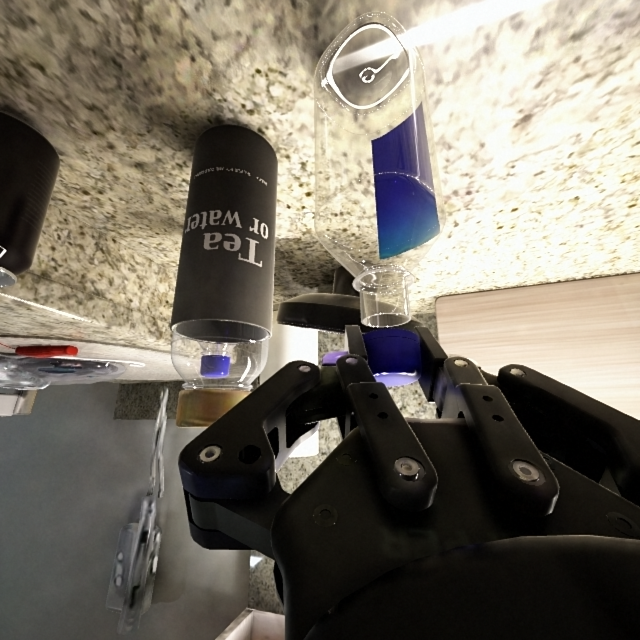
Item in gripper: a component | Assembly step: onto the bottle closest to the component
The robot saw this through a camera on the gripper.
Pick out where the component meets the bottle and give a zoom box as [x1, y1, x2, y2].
[330, 290, 460, 420]
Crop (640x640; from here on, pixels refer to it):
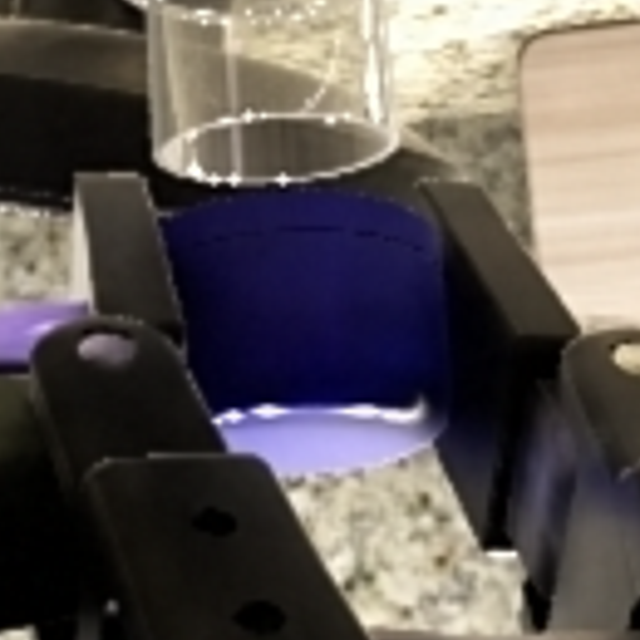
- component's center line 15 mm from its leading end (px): (295, 393)
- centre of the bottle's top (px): (274, 149)
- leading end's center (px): (284, 250)
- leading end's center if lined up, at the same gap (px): (282, 253)
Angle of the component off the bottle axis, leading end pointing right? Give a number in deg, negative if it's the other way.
0
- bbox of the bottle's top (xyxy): [153, 110, 401, 183]
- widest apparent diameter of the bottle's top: 250 px
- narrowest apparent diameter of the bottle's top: 71 px
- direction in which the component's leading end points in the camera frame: [0.02, -0.90, 0.44]
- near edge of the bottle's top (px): (272, 111)
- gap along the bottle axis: 11 mm
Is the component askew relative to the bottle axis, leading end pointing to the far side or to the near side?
far side
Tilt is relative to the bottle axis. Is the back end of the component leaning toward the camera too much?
Yes
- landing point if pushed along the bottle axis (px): (276, 144)
